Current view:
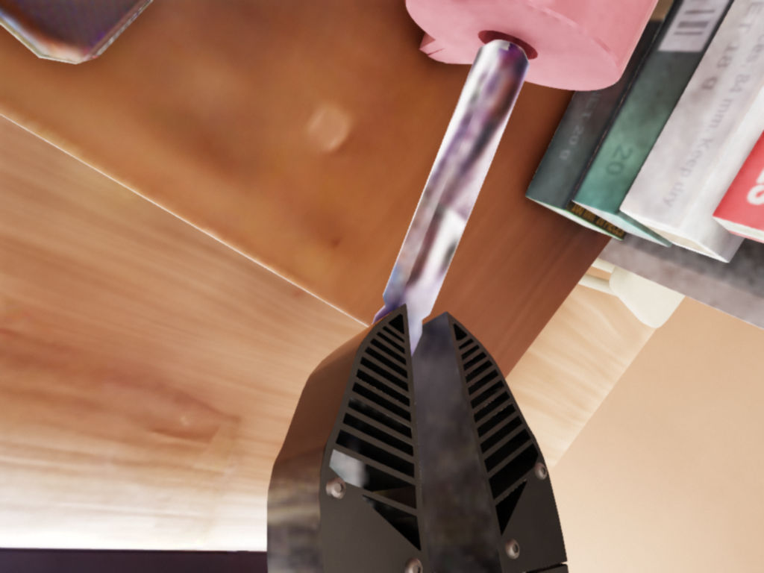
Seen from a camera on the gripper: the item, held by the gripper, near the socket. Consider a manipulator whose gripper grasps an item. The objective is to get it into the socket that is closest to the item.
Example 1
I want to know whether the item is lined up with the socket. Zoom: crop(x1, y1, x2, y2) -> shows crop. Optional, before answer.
crop(290, 0, 590, 300)
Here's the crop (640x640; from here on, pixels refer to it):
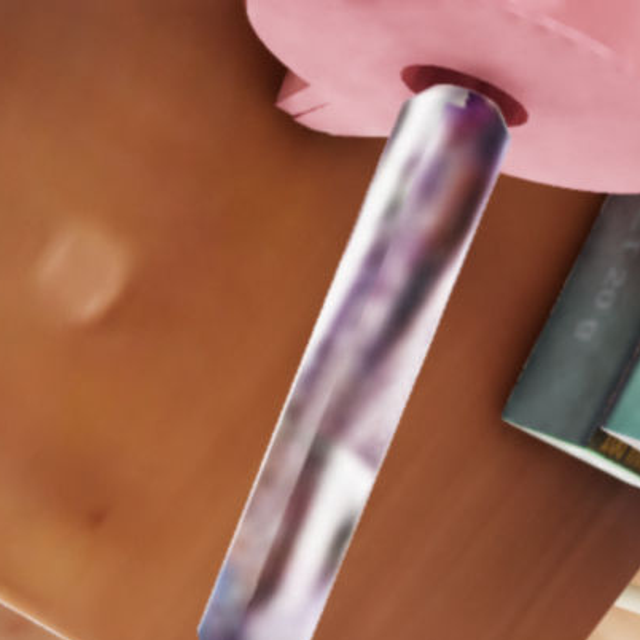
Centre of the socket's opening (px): [463, 97]
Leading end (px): [465, 100]
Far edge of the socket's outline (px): [455, 115]
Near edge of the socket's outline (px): [472, 75]
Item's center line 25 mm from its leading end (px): [378, 320]
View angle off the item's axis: 74.0°
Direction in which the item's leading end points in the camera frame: [0.34, -0.91, -0.25]
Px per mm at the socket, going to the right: 8.6
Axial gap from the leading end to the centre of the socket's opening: 1.8 mm
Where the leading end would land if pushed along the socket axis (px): [472, 84]

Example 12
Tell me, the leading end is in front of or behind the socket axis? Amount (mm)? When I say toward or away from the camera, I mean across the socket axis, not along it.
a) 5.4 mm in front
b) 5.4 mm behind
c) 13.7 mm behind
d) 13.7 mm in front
a

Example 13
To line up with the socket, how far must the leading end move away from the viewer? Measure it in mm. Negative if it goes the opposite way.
5.4
